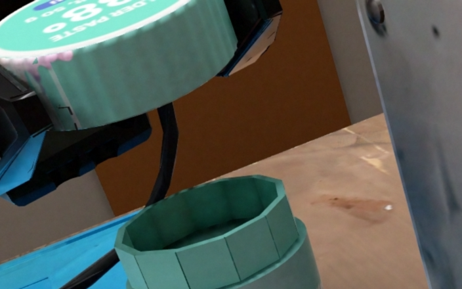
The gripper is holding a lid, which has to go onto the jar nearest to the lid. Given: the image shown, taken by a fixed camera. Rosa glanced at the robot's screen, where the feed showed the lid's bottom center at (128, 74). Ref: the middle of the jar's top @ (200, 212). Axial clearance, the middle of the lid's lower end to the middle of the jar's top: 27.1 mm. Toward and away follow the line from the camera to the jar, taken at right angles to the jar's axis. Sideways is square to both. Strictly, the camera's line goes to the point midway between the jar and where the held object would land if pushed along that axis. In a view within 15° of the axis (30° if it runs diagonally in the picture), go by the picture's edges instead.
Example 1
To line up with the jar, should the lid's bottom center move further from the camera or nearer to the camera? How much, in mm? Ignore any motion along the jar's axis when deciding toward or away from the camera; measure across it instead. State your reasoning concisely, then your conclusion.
Bottom at (128, 74), jar at (200, 212)
Gap along the axis ≈ 27.1 mm
Pushed straight on, it lands at (185, 218)
Its miss has a component of 1.1 px nearer to the camera
Scale that way ≈ 1.82 px/mm
Offset = 1.1 / 1.82 = 0.6 mm
So: further, 0.6 mm
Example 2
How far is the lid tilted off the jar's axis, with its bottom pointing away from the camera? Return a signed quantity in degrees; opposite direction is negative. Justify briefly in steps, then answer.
If it were straight, the lid would be seen about 80° from end-on
It's seen about 71° from end-on
Its tail end leans 80 - 71 = 9° nearer to the camera, so its bottom points further from the camera
So: 9
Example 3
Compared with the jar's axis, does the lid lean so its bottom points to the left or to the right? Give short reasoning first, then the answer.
Bottom at (128, 74)
10 mm back along its center line: (103, 17)
If it were straight, that would be at (105, 15)
The difference has a component of 2.4 px to the left
At about 6.4 px/mm, that's 2.4 / 6.4 = 0.4 mm
Its tail end leans asin(0.4 / 10) = 2° that way, so its bottom points to the right
So: right
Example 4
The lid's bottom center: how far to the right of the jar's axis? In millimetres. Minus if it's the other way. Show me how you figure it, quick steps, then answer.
Bottom at (128, 74), jar at (200, 212)
Gap along the axis ≈ 27.1 mm
Pushed straight on, it lands at (185, 218)
Its miss has a component of 17.1 px to the left
Scale that way ≈ 5.63 px/mm
Offset = 17.1 / 5.63 = 3.0 mm
So: -3.0
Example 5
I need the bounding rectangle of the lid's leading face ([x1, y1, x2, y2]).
[15, 26, 238, 132]
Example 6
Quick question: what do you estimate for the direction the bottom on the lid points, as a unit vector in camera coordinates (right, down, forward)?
[0.20, 0.79, 0.58]
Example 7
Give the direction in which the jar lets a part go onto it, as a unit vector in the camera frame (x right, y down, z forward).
[0.23, 0.87, 0.45]
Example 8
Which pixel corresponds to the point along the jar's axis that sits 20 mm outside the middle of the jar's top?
(161, 108)
